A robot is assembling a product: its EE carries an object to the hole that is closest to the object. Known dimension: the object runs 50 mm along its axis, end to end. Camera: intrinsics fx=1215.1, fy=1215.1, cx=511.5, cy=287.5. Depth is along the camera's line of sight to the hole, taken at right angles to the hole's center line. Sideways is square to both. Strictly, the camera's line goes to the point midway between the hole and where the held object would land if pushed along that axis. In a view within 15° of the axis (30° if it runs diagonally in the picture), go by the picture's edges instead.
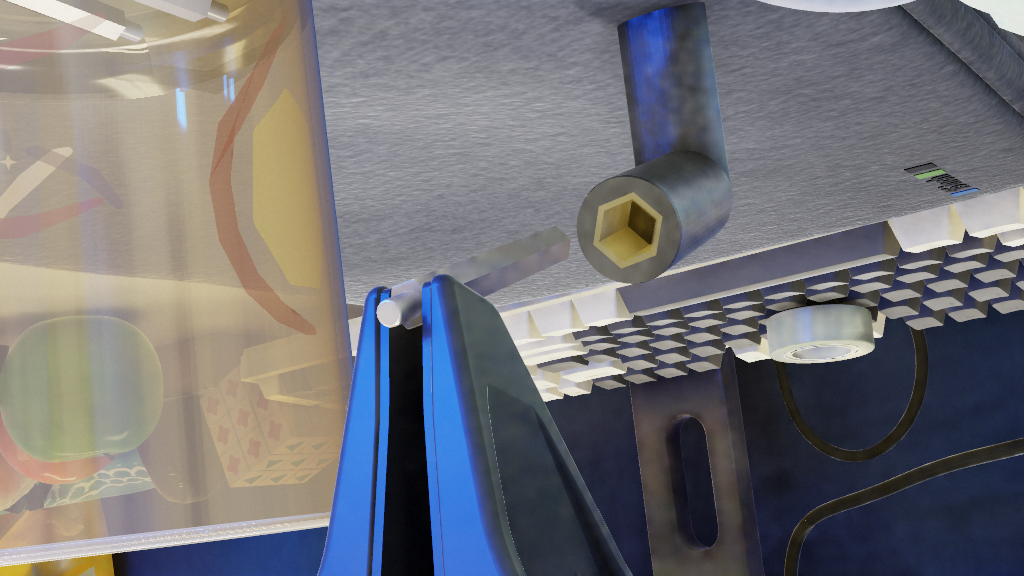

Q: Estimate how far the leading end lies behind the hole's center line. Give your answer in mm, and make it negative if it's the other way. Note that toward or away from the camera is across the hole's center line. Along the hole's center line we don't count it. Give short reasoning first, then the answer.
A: Leading end at (553, 245), hole at (627, 230)
Gap along the axis ≈ 26.3 mm
Pushed straight in, it lands at (616, 213)
Its miss has a component of 1.4 px away from the viewer
Scale that way ≈ 6.0 px/mm
Offset = 1.4 / 6.0 = 0.2 mm
So: 0.2
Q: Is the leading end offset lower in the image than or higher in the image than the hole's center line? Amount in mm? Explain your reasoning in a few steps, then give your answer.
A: Leading end at (553, 245), hole at (627, 230)
Gap along the axis ≈ 26.3 mm
Pushed straight in, it lands at (616, 213)
Its miss has a component of 20.6 px toward the top of the picture
Scale that way ≈ 6.41 px/mm
Offset = 20.6 / 6.41 = 3.2 mm
So: higher, 3.2 mm
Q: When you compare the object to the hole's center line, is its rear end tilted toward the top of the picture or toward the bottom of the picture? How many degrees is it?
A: up, 2°
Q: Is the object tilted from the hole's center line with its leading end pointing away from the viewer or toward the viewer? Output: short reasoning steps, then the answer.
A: Leading end at (553, 245)
30 mm back along its center line: (466, 281)
If it were straight, that would be at (456, 294)
The difference has a component of 14.8 px toward the viewer
At about 7.61 px/mm, that's 14.8 / 7.61 = 1.9 mm
Its rear end leans asin(1.9 / 30) = 4° that way, so its leading end points away from the viewer
So: away
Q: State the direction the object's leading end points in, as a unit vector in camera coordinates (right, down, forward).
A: [0.36, -0.17, 0.92]
